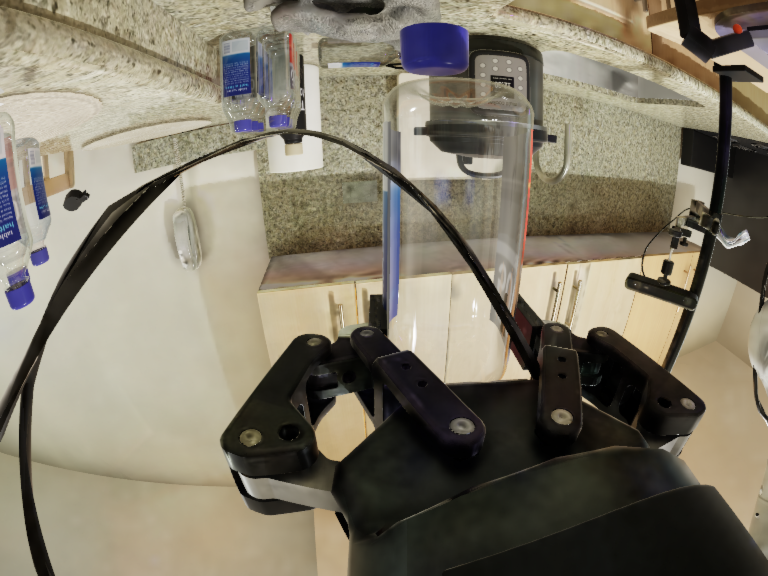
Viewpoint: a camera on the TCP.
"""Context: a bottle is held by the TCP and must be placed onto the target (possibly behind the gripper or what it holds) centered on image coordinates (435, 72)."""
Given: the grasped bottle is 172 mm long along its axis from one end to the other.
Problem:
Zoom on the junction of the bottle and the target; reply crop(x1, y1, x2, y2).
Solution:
crop(350, 0, 620, 270)
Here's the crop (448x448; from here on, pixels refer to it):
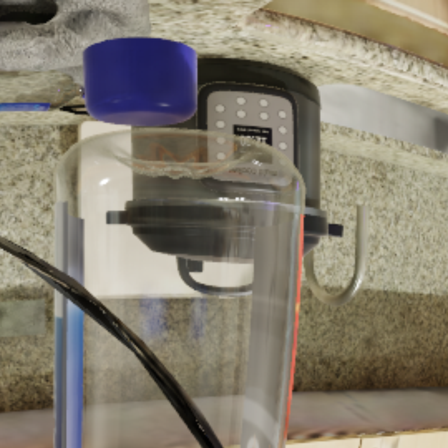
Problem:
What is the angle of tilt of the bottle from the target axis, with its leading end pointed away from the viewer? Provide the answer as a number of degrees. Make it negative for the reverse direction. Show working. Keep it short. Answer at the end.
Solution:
If it were straight, the bottle would be seen about 82° from end-on
It's seen about 78° from end-on
Its rear end leans 82 - 78 = 4° toward the viewer, so its leading end points away from the viewer
Answer: 4
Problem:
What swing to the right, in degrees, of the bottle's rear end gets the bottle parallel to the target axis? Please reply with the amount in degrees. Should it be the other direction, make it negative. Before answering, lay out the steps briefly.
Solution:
Leading end at (176, 148)
50 mm back along its center line: (172, 332)
If it were straight, that would be at (175, 330)
The difference has a component of 3.4 px to the left
At about 3.68 px/mm, that's 3.4 / 3.68 = 0.9 mm
Its rear end leans asin(0.9 / 50) = 1° that way, so its leading end points to the right
Answer: 1
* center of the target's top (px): (141, 119)
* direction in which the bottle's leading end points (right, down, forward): [0.00, -0.94, -0.35]
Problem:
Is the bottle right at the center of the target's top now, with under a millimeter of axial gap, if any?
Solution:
no
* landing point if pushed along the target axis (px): (175, 114)
